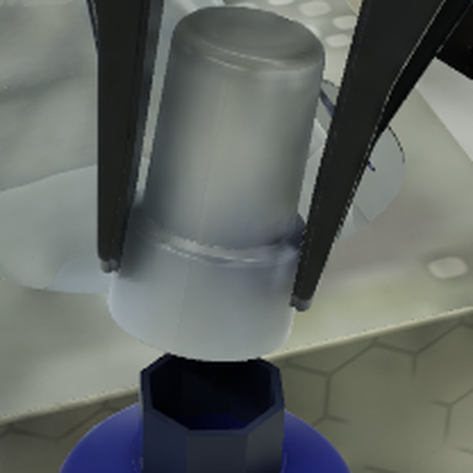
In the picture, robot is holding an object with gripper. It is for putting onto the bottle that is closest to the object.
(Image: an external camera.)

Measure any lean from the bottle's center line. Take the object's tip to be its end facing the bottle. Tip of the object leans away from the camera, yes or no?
No
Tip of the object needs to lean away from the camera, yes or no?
Yes
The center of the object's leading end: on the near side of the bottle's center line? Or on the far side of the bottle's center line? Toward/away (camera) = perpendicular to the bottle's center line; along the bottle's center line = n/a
far side
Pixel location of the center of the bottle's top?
(211, 388)
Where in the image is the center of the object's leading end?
(199, 316)
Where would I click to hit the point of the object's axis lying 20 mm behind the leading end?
(219, 200)
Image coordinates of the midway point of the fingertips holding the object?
(210, 285)
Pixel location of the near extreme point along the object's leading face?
(199, 362)
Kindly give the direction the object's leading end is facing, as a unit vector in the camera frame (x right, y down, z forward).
[-0.16, 0.86, 0.49]
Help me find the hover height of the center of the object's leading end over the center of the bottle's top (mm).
10.5
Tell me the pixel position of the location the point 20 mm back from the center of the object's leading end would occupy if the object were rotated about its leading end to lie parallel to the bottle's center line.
(203, 212)
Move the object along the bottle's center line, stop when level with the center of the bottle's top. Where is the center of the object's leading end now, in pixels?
(197, 368)
